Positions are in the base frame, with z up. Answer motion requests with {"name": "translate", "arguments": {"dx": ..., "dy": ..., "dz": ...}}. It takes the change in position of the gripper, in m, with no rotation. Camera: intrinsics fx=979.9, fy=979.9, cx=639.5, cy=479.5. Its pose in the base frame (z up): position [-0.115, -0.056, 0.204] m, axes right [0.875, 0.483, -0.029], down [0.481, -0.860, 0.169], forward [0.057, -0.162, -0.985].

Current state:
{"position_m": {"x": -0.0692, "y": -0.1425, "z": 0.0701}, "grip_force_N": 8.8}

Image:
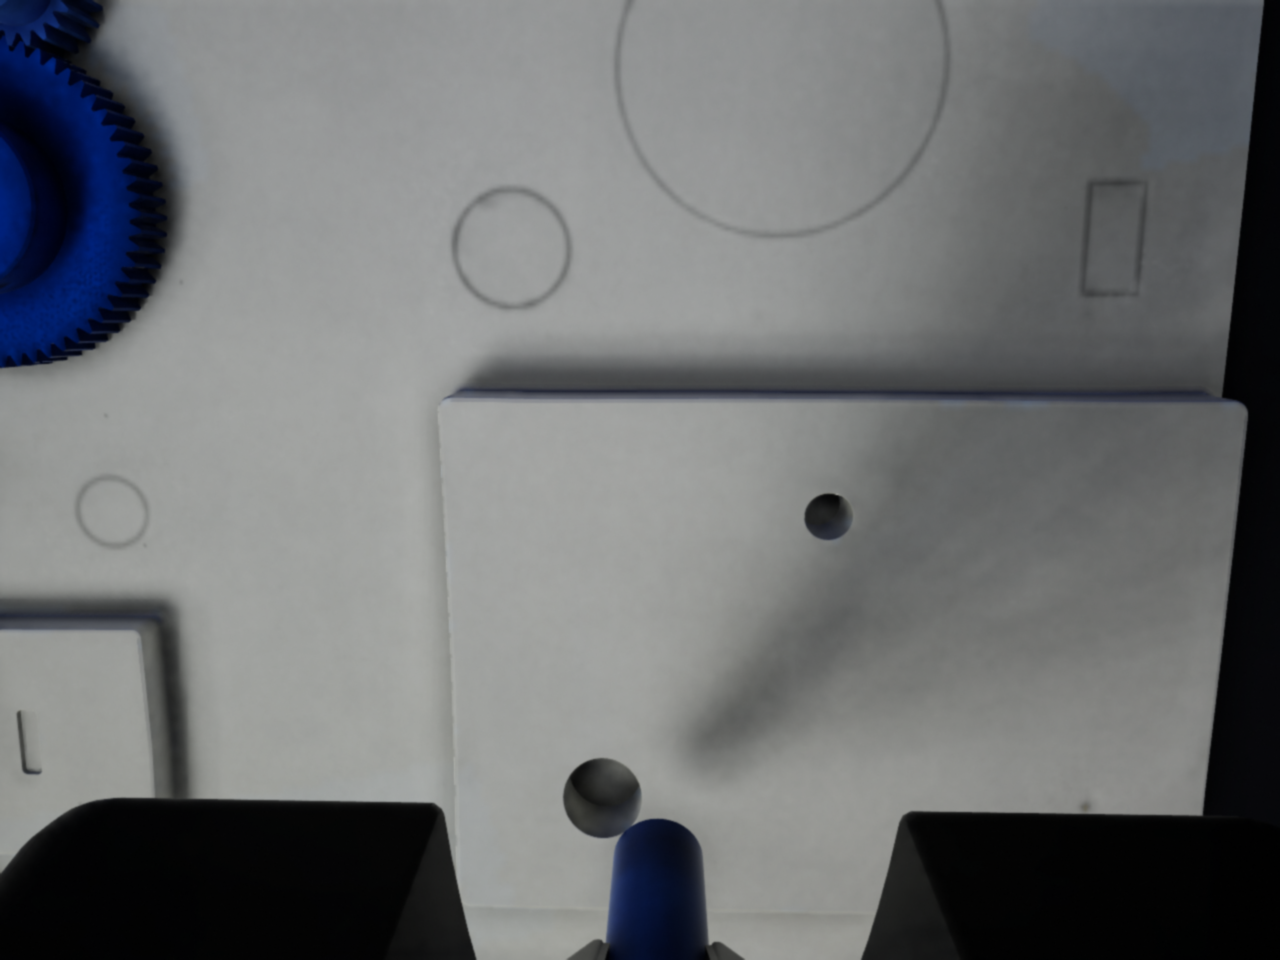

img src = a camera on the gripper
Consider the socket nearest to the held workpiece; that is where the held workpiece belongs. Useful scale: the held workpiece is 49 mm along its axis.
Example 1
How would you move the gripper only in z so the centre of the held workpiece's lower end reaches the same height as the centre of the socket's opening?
{"name": "translate", "arguments": {"dx": 0.0000, "dy": 0.0000, "dz": -0.0211}}
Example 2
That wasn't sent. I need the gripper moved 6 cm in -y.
{"name": "translate", "arguments": {"dx": 0.0000, "dy": -0.0600, "dz": 0.0000}}
